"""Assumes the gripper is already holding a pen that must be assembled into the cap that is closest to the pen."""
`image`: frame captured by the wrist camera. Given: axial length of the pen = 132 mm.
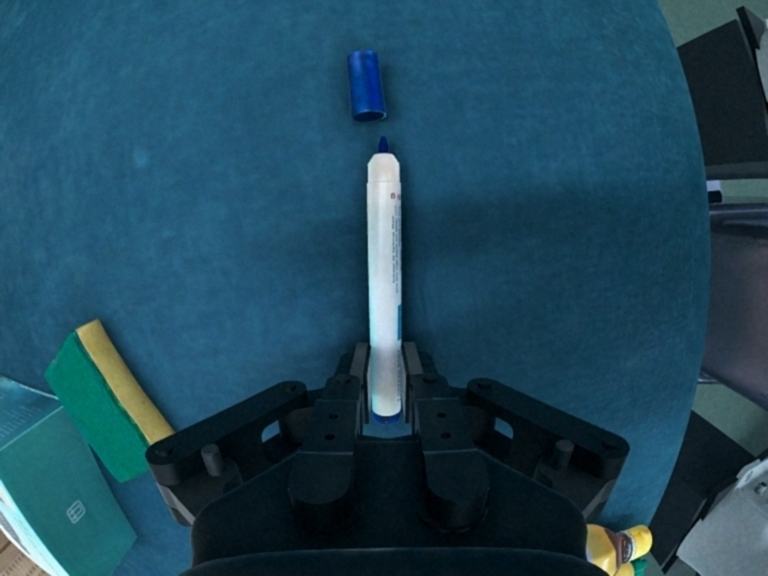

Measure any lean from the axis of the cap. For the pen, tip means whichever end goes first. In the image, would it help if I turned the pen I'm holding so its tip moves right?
No

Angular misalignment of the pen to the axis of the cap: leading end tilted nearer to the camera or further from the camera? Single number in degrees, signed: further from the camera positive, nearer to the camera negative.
-0.9
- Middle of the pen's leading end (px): (383, 136)
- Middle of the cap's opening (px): (368, 116)
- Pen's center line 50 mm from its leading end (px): (384, 253)
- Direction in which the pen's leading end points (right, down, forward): [-0.01, -0.98, -0.21]
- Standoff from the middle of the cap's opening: 10.0 mm
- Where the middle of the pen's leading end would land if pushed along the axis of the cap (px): (380, 115)
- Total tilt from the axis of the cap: 5.5°
